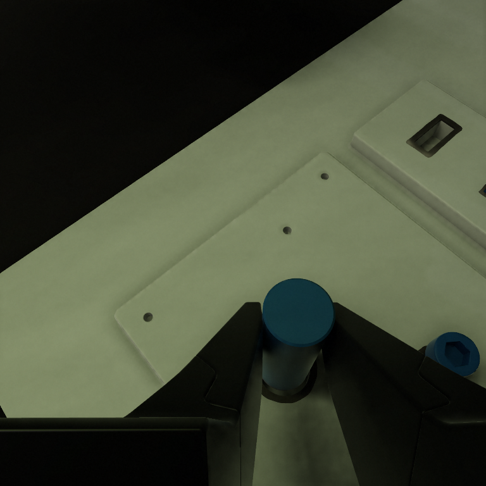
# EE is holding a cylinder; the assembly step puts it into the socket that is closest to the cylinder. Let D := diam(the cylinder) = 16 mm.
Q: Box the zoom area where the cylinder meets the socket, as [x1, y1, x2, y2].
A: [200, 270, 360, 430]
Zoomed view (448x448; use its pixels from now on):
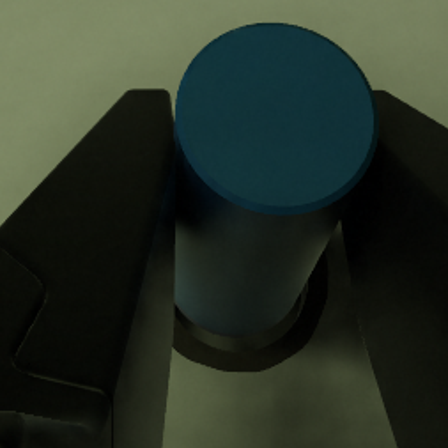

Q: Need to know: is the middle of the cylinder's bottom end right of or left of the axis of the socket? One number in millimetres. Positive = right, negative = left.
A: -0.6

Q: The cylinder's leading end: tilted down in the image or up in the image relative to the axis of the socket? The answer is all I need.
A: Down

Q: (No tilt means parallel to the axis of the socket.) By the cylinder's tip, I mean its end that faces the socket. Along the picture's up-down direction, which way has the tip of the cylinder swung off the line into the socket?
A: Downward

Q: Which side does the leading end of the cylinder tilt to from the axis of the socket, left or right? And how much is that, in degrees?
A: 1 degree left

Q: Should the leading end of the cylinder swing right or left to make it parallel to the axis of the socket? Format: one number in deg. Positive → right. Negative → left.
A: 1

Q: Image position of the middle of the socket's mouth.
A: (235, 275)

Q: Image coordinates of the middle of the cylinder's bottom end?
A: (232, 265)

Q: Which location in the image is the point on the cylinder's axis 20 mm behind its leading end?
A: (246, 216)

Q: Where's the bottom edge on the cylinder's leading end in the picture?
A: (236, 338)

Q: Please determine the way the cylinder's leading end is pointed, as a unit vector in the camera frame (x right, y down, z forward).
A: [0.01, 0.50, 0.86]

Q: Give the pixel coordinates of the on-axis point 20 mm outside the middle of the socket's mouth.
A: (246, 241)

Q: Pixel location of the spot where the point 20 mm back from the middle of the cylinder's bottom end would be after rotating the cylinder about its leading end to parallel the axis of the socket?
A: (243, 229)
